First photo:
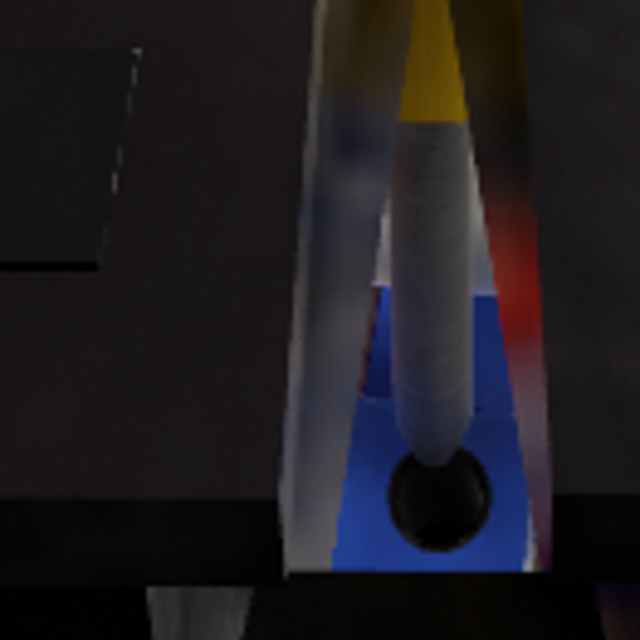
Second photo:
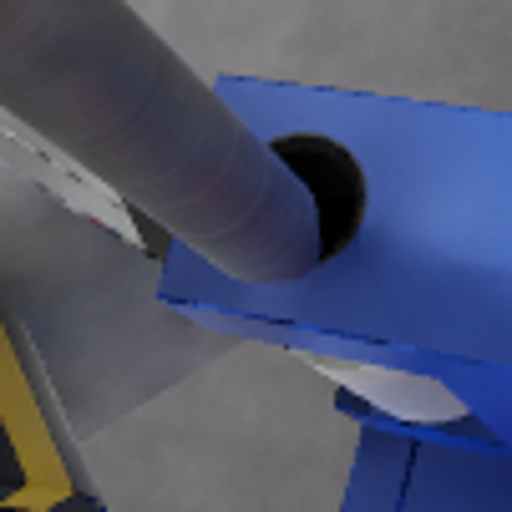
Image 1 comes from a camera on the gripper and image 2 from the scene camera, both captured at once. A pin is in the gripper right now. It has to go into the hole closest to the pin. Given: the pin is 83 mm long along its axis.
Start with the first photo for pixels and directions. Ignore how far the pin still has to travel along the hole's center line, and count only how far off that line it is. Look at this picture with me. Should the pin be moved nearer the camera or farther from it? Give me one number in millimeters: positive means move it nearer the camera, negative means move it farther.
+4 mm
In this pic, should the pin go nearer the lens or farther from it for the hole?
Nearer
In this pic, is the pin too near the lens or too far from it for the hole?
Too far
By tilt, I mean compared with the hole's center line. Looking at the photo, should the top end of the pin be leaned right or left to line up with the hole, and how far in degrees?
Left, 3°
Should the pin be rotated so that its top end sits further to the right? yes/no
no
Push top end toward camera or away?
away
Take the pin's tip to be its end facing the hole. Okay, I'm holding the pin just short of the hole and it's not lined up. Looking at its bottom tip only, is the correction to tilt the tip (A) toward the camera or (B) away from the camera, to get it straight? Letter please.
A
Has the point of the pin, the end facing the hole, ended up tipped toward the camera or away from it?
Away from it
